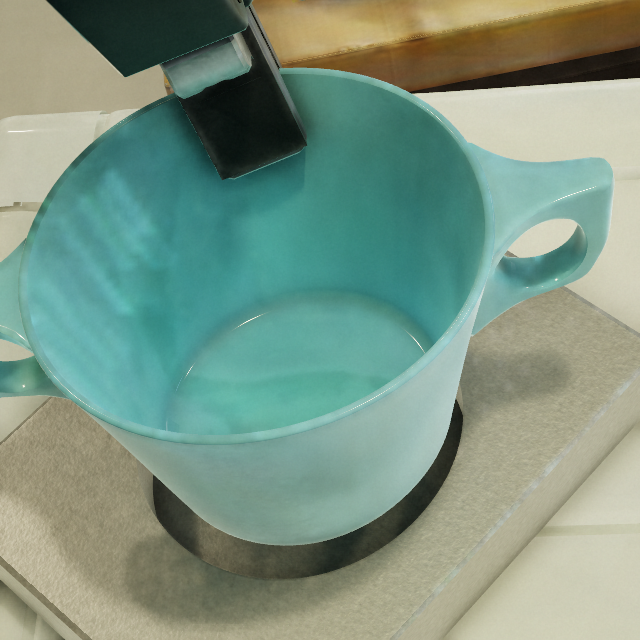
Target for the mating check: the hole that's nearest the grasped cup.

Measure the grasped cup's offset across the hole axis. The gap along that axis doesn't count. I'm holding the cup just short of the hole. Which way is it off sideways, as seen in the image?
Right.

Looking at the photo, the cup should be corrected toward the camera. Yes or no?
No

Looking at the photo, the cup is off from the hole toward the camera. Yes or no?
Yes

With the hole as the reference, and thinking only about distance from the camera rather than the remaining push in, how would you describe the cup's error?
Closer to the camera than the target

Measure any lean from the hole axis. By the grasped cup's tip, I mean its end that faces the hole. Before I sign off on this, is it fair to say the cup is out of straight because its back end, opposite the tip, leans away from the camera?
Yes

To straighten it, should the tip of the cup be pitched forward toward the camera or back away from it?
The tip should be pitched back away from the camera.

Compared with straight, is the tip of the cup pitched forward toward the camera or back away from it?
The tip is pitched forward toward the camera.
